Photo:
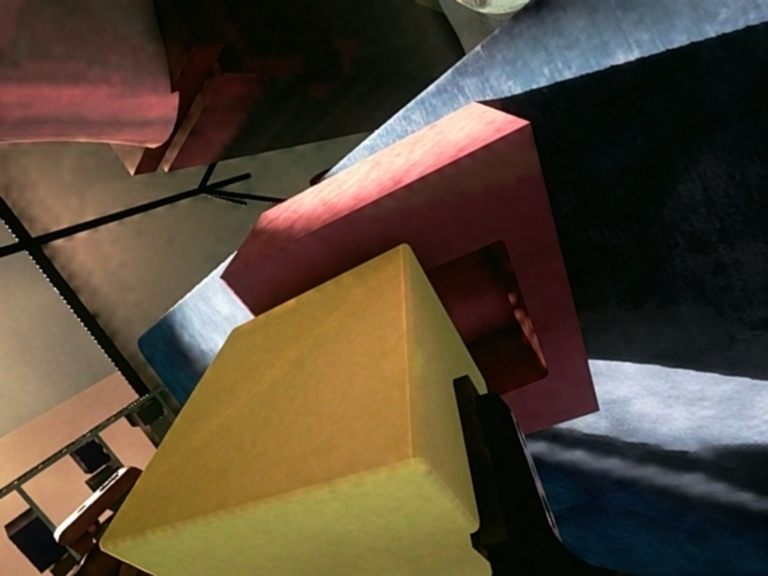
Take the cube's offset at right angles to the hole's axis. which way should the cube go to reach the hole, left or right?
right
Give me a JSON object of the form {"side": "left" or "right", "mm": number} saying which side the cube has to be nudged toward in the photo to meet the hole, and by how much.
{"side": "right", "mm": 29.0}
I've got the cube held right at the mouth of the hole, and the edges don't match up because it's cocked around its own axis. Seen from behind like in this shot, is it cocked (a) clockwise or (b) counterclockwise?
b
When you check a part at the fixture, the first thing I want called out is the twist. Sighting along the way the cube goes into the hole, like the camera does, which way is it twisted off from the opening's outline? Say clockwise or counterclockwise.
counterclockwise
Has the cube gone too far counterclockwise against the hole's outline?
Yes
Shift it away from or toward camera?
Away
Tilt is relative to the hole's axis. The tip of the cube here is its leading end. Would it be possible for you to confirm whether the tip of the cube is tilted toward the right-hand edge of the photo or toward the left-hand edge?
It is tilted toward the right-hand edge.
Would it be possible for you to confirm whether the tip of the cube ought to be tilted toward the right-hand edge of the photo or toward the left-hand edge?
It ought to be tilted toward the left-hand edge.
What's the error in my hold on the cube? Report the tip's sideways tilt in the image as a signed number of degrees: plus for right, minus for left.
3°
